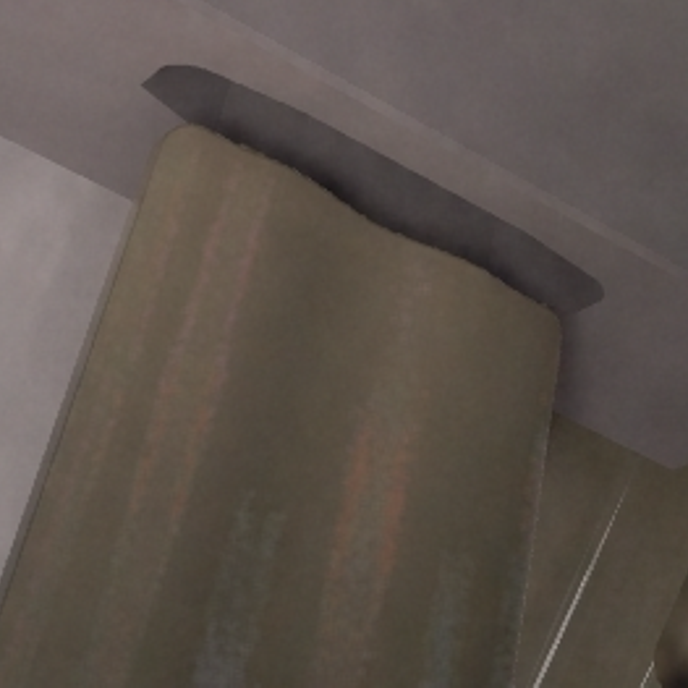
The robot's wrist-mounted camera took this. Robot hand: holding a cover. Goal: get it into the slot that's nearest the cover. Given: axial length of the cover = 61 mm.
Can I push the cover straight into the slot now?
Yes. It's lined up and straight, so guide it straight in.
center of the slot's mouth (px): (385, 195)
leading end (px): (377, 205)

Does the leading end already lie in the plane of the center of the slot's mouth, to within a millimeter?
yes
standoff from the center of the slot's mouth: 0.5 mm
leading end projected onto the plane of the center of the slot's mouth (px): (379, 197)
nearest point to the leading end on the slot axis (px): (383, 203)
